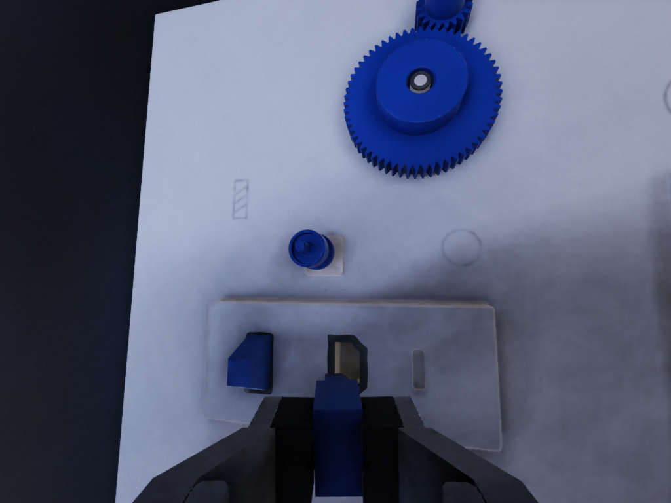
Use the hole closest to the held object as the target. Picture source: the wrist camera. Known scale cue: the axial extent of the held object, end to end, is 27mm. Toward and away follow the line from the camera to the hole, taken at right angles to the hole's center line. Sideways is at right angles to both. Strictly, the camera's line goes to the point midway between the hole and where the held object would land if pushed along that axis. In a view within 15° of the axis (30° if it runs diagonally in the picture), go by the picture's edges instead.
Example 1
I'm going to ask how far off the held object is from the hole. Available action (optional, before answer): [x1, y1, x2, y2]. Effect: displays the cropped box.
[240, 300, 440, 500]
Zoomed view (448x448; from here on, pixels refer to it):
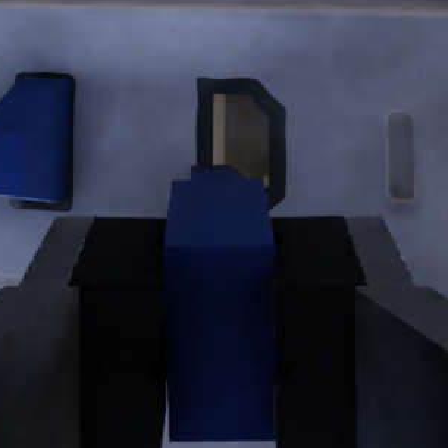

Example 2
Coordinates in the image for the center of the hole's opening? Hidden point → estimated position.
[240, 149]

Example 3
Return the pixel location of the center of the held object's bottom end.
[219, 220]

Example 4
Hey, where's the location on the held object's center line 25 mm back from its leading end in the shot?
[219, 332]

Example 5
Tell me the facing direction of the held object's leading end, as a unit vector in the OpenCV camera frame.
[0.01, 0.01, 1.00]

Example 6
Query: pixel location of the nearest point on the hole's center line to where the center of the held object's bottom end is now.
[222, 178]

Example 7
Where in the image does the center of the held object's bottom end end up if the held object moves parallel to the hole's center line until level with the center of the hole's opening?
[238, 184]

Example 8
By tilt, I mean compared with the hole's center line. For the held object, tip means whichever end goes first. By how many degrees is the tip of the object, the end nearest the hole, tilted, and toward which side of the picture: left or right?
12.6° to the left

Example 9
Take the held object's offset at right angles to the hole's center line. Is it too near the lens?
No

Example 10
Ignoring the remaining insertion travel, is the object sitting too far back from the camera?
Yes.
